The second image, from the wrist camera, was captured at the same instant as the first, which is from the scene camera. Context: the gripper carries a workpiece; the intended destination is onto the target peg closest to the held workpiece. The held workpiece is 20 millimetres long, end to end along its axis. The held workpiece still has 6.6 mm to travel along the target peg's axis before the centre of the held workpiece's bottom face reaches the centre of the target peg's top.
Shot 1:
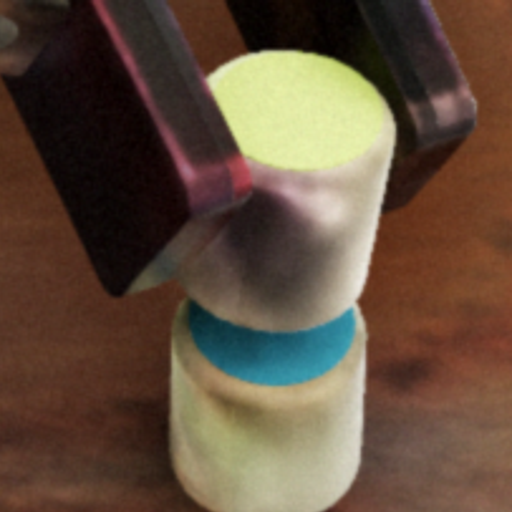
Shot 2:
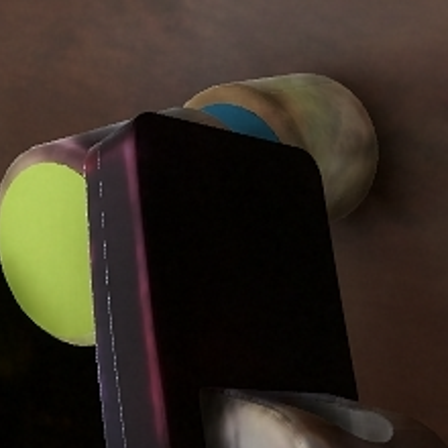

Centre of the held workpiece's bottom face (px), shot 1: (265, 267)
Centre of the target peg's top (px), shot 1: (269, 327)
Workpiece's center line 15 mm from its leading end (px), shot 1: (289, 147)
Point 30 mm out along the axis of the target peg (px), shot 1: (276, 111)
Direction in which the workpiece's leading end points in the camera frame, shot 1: [-0.15, 0.69, 0.71]
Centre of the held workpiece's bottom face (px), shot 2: (198, 194)
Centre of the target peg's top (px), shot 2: (229, 169)
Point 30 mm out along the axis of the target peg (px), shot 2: (43, 217)
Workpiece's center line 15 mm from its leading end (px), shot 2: (91, 234)
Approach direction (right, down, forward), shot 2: [0.51, -0.03, 0.86]
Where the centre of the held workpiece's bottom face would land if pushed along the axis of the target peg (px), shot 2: (232, 185)
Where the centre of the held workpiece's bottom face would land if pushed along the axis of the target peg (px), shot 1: (264, 314)
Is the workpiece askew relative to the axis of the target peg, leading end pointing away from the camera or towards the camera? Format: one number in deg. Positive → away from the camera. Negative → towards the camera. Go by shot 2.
-9
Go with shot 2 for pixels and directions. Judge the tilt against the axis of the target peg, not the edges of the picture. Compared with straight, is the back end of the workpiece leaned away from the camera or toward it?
Away from the camera
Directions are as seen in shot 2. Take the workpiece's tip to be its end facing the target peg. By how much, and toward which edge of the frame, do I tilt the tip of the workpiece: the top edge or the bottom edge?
3° toward the bottom edge
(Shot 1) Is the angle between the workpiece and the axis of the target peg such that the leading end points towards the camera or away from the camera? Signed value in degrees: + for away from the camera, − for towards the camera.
-7
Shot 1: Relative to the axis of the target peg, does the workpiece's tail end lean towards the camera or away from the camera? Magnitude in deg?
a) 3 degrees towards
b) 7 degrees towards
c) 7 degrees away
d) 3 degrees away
c
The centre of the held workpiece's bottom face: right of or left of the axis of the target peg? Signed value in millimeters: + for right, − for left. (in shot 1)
-0.5
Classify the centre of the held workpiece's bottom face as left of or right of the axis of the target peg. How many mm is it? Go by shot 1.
Left, 0.5 mm
